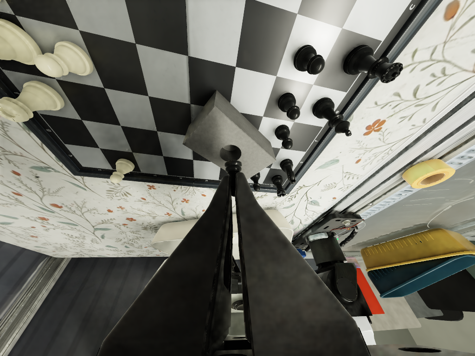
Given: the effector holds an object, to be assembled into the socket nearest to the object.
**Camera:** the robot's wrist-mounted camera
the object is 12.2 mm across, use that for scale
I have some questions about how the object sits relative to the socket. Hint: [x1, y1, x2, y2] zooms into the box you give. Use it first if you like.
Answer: [180, 100, 280, 200]
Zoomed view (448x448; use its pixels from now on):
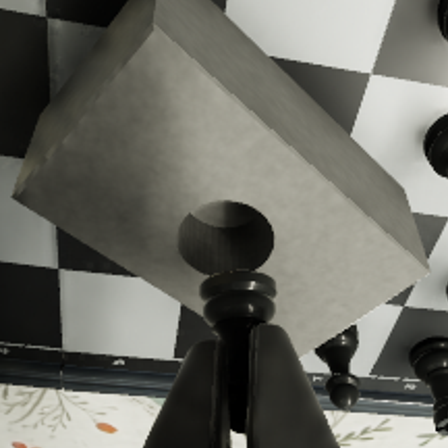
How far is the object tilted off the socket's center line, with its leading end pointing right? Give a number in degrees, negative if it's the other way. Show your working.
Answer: Leading end at x=237, y=283
20 mm back along its center line: x=244, y=408
If it were straight, that would be at x=240, y=382
The difference has a component of 4.2 px right
At about 6.88 px/mm, that's 4.2 / 6.88 = 0.6 mm
Its rear end leans asin(0.6 / 20) = 2° that way, so its leading end points left
So: -2
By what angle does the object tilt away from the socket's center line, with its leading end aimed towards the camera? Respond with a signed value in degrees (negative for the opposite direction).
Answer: 26
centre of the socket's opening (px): x=225, y=241
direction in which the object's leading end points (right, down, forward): [-0.06, -0.96, 0.26]
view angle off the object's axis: 69 degrees
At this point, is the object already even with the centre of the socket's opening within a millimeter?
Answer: no
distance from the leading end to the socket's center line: 1.9 mm
